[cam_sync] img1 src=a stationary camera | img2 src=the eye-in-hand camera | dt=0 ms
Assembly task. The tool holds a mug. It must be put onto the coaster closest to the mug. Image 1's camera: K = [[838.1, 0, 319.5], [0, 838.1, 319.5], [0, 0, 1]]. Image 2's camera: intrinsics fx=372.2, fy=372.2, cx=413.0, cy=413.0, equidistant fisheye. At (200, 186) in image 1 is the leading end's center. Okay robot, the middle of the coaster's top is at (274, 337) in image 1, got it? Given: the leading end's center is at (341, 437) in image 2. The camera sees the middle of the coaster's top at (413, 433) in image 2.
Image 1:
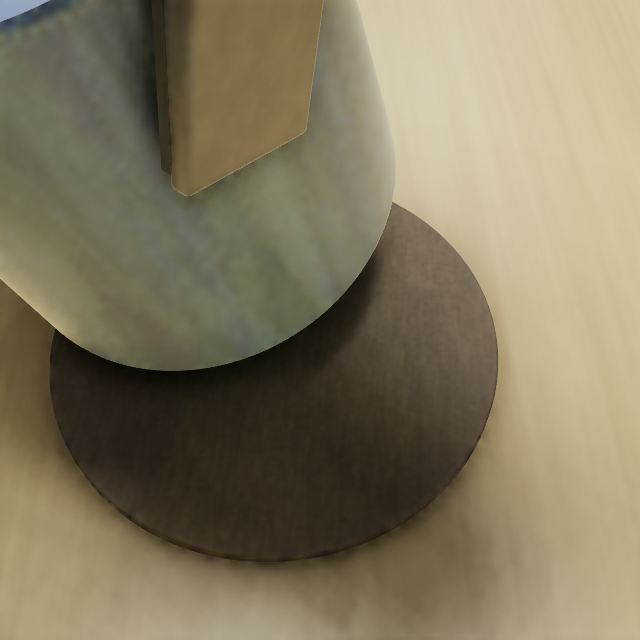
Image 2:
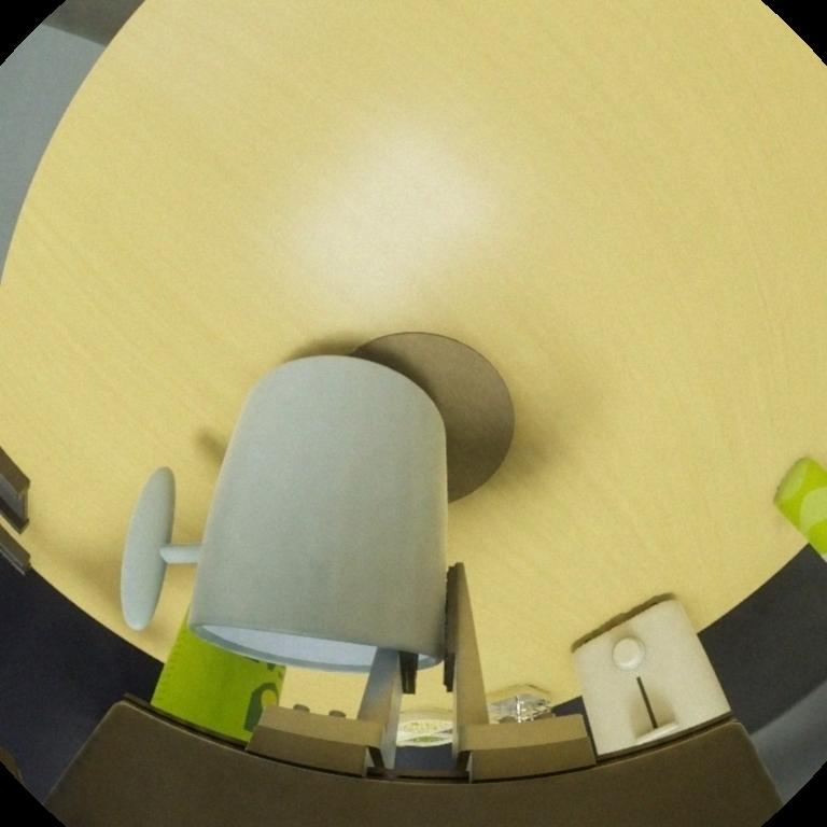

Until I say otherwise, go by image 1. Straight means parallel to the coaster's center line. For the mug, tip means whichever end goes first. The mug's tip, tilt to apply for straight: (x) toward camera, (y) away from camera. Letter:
x
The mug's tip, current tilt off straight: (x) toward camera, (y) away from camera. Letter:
y
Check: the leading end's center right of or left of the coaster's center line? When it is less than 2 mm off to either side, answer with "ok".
Left
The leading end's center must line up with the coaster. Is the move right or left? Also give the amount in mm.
12.2 mm right
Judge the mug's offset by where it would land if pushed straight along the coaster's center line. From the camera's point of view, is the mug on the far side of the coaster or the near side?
The far side
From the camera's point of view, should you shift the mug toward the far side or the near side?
The near side
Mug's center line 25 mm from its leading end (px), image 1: (160, 122)
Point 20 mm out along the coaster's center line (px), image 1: (270, 285)
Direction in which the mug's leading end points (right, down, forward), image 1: [0.19, 0.37, 0.91]
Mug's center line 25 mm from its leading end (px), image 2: (334, 484)
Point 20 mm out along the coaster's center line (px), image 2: (414, 457)
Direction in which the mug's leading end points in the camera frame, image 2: [-0.01, -0.70, 0.72]
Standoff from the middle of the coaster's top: 19.3 mm
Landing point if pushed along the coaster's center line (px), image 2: (347, 416)
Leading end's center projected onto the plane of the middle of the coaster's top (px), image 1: (209, 240)
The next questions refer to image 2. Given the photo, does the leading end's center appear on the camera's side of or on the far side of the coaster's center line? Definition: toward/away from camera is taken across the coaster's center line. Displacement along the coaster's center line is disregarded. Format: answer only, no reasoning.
Camera's side
